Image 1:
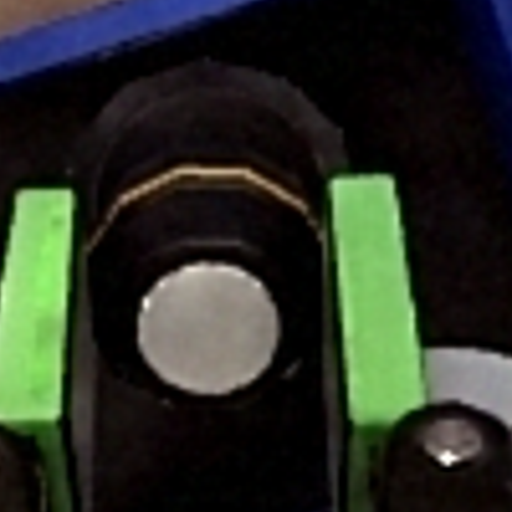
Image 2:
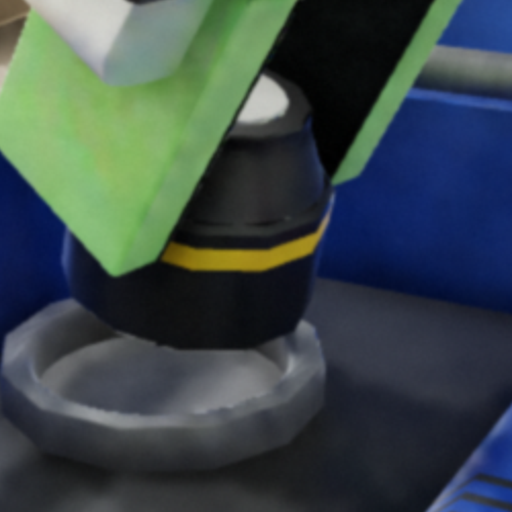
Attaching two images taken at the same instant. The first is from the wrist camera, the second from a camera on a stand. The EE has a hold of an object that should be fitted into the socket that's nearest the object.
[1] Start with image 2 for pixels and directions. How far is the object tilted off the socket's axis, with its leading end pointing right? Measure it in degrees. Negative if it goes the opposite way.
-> -9

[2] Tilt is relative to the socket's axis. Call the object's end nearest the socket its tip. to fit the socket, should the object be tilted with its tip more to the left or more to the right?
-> right

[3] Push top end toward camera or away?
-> away

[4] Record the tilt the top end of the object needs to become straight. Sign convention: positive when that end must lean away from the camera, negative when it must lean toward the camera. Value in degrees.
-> 8°

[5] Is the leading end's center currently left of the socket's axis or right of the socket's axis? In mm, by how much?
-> right, 3.0 mm

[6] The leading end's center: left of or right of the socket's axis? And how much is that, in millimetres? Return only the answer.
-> right, 3.0 mm

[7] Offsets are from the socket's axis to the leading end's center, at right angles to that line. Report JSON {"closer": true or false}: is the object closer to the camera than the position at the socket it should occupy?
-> {"closer": true}

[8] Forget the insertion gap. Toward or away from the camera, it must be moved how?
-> Away from the camera
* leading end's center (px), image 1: (209,252)
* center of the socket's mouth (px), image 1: (210,209)
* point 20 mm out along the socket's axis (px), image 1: (207,228)
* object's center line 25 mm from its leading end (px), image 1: (208,331)
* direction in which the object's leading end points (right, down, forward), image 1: [0.01, -0.11, 0.99]
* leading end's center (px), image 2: (185,285)
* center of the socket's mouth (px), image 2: (161,348)
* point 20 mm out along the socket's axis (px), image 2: (157,191)
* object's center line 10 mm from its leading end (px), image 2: (198,210)
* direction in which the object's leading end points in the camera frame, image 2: [-0.13, 0.84, 0.53]
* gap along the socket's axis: 9.6 mm
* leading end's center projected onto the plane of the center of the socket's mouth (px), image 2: (186,359)
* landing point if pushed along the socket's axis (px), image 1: (210,242)
